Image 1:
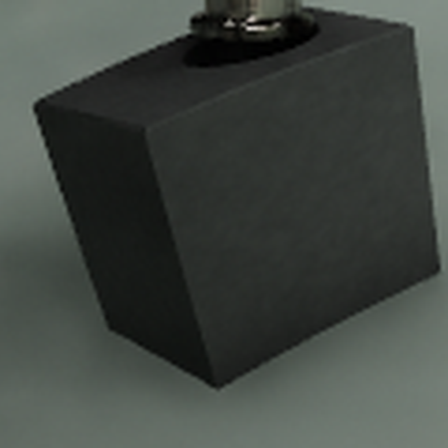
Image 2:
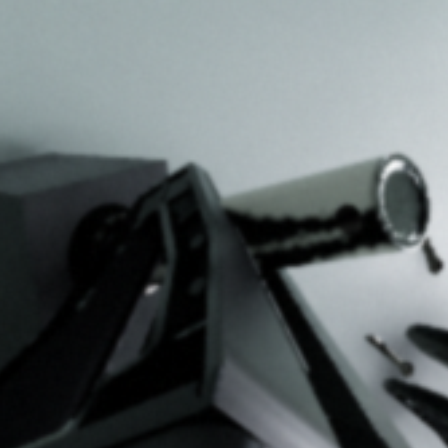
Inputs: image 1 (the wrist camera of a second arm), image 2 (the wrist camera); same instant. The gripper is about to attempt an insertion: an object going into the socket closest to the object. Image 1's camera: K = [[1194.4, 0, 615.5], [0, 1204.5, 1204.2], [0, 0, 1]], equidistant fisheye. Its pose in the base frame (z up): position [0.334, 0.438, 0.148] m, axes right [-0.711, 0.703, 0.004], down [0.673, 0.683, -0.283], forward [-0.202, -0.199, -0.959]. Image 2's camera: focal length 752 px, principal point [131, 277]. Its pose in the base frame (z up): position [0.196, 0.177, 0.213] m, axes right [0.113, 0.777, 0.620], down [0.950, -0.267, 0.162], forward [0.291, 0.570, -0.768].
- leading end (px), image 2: [126, 256]
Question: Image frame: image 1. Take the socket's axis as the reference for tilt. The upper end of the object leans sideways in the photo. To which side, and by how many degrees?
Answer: Right, 15°
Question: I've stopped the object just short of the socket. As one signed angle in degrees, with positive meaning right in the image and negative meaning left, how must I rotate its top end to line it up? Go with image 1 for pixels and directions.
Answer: -15°
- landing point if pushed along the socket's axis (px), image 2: [117, 254]
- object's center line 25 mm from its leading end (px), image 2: [211, 239]
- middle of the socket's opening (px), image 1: [250, 42]
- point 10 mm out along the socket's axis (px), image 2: [139, 260]
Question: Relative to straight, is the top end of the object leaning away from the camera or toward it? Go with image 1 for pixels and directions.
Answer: It leans 4 degrees away from the camera.
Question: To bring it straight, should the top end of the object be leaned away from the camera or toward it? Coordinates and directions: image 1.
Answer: Lean it 4 degrees toward the camera.
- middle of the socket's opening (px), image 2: [109, 253]
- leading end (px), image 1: [249, 30]
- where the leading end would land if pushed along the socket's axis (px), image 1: [252, 46]
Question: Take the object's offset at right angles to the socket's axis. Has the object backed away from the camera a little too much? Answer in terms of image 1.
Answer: No
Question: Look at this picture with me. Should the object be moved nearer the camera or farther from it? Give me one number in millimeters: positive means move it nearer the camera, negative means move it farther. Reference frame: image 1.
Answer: -2.3 mm
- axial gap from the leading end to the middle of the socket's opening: 2.8 mm
